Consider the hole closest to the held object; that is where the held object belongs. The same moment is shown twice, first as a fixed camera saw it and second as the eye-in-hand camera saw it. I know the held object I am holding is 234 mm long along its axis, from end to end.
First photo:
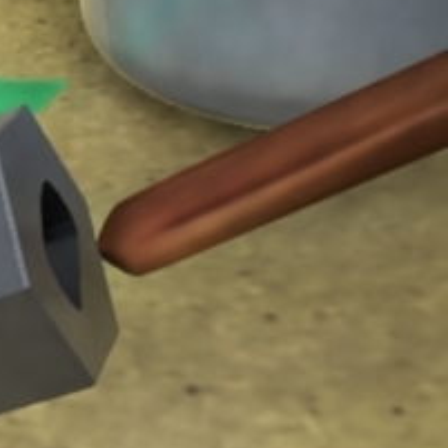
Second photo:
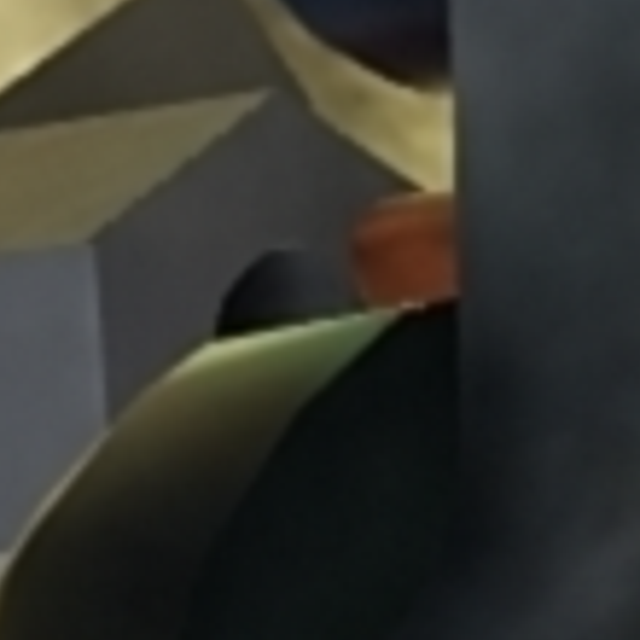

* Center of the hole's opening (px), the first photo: (60,240)
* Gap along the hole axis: 3 mm
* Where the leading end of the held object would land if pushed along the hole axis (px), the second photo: (349,291)
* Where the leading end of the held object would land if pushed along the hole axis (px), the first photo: (81,257)
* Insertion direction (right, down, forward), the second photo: [-0.69, 0.05, 0.72]
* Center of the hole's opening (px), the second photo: (306,381)
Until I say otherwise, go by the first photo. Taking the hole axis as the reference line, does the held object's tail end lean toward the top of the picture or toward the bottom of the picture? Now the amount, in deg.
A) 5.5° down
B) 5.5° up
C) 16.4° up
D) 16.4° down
B
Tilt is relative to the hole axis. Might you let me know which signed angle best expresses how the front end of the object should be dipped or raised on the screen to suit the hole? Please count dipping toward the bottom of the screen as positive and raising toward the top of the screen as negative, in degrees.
-5.5°
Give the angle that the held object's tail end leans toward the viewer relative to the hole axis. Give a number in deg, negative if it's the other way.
+1.1
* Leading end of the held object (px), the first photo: (100,251)
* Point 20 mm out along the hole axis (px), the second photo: (519,366)
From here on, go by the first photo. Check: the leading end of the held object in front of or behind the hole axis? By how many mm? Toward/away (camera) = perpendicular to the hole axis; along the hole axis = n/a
6 mm behind
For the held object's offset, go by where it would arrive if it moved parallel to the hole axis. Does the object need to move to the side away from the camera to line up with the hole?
No
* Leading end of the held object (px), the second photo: (375,289)
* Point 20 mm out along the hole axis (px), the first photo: (220,185)
